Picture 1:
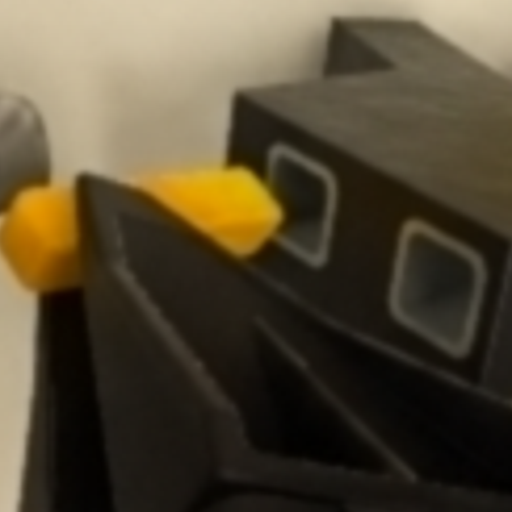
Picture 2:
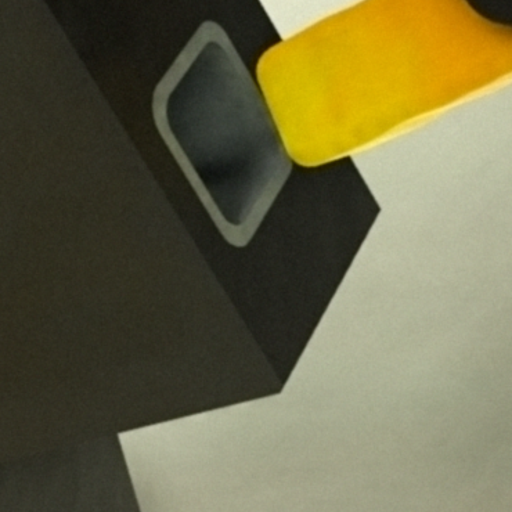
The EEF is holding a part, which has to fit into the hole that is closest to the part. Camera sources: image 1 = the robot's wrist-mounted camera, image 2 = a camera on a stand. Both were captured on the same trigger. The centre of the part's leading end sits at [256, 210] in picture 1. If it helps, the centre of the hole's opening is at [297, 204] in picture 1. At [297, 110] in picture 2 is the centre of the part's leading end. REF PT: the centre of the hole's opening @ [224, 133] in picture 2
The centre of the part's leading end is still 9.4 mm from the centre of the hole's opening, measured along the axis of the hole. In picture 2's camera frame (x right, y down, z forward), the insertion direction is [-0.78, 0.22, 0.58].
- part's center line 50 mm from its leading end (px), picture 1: [34, 243]
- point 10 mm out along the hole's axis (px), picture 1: [253, 213]
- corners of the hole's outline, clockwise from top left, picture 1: [276, 150], [331, 181], [318, 260], [266, 225]
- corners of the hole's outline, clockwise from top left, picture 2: [214, 32], [286, 153], [235, 236], [158, 110]
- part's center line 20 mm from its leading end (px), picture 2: [439, 37]
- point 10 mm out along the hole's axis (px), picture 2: [304, 106]
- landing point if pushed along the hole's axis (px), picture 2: [222, 135]
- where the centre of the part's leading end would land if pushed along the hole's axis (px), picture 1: [298, 202]
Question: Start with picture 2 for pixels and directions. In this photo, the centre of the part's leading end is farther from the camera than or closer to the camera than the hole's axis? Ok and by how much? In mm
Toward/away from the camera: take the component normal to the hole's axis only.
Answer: closer, 0.5 mm
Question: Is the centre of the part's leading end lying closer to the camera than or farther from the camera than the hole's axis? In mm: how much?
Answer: closer, 0.5 mm
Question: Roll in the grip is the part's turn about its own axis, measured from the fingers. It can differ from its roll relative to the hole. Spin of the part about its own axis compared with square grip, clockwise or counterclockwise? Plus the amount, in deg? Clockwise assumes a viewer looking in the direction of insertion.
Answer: clockwise, 5°
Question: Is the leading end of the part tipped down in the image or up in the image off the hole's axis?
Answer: down
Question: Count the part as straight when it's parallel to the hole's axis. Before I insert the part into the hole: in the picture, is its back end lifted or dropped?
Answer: Lifted
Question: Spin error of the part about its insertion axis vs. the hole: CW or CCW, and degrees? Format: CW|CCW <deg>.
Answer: CW 25
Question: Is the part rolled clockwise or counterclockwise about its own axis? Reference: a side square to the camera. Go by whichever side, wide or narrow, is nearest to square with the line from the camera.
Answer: clockwise
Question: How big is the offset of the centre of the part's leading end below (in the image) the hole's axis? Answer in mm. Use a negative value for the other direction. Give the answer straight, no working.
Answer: 0.1
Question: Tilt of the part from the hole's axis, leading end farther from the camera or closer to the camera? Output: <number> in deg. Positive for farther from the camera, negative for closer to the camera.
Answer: 11
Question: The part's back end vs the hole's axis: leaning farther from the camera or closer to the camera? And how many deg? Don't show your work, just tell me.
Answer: closer, 11°
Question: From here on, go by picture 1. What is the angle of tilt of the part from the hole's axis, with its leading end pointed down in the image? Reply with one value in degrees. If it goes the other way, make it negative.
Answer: 1
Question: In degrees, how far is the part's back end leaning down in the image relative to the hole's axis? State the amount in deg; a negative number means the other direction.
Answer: -1
